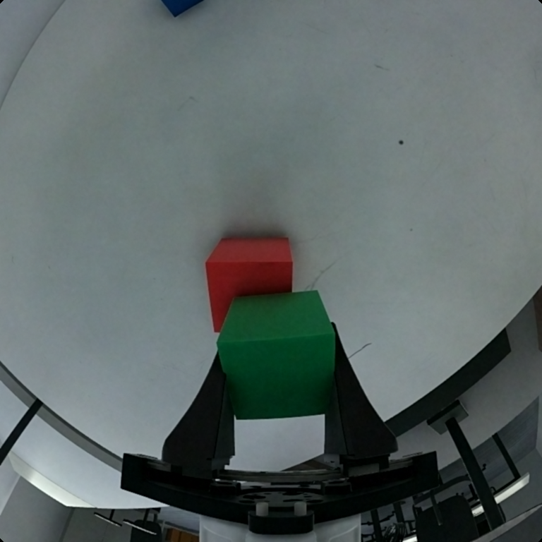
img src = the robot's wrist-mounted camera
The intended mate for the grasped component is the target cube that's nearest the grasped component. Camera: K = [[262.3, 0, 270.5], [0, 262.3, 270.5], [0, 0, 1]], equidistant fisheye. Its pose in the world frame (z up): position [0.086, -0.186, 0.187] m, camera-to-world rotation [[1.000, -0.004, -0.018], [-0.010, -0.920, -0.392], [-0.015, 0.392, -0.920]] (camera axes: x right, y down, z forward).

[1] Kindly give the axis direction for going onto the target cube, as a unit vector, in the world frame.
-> [0.00, 0.00, -1.00]
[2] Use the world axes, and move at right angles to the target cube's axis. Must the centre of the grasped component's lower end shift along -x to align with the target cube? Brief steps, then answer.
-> Move right ≈ -18.9 mm, along [1.00, -0.08, 0.00]
Move to the far side ≈ -17.6 mm, along [-0.08, -1.00, 0.00]
x: -18.9 × 1.0 + -17.6 × -0.08 = -17.5 mm
Answer: yes
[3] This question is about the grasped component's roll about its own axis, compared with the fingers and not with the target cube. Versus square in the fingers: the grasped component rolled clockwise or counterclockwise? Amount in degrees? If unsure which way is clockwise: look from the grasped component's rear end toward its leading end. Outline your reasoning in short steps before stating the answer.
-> Across its leading end, its midline runs from (239, 333) to (319, 326)
Square in the fingers, that would run from (239, 330) to (319, 329)
So it's rolled about 5° counterclockwise
Answer: counterclockwise, 5°
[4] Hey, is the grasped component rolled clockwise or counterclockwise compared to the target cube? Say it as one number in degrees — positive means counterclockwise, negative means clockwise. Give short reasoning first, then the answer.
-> Across its leading end, its midline runs from (239, 333) to (319, 326)
Matched to the target cube, that would run from (239, 329) to (318, 329)
So it's rolled about 5° counterclockwise
Answer: 5
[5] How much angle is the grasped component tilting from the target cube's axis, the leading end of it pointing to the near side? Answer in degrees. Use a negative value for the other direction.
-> -6
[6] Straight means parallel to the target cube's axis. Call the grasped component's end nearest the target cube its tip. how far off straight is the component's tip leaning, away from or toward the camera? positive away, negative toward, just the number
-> +6°
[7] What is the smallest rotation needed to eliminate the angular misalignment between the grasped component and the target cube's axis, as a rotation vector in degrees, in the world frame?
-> [6, 0, 0]
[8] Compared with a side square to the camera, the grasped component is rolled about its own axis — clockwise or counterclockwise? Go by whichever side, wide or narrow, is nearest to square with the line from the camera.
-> counterclockwise
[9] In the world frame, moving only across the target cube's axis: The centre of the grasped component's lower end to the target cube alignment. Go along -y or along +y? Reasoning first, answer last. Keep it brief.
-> Move right ≈ -18.9 mm, along [1.00, -0.08, 0.00]
Move to the far side ≈ -17.6 mm, along [-0.08, -1.00, 0.00]
y: -18.9 × -0.08 + -17.6 × -1.0 = 19.1 mm
Answer: +y
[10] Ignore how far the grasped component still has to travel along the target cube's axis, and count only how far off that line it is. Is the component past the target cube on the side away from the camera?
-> Yes
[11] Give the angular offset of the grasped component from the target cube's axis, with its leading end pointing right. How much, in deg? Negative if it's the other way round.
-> 1
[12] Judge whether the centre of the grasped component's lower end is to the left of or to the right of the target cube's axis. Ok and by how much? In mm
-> right, 18.9 mm
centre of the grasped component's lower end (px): (279, 330)
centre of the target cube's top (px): (250, 300)
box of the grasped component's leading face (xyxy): [233, 289, 319, 364]
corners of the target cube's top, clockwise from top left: (204, 262), (293, 261), (291, 334), (213, 333)
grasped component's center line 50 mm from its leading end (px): (280, 383)
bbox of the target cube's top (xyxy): [204, 261, 293, 334]
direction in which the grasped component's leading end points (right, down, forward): [0.02, -0.29, 0.96]
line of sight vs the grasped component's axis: 30°
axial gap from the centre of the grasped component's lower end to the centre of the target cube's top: 3.9 mm
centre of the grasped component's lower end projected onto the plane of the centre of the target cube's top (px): (279, 326)
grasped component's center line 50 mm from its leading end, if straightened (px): (280, 391)
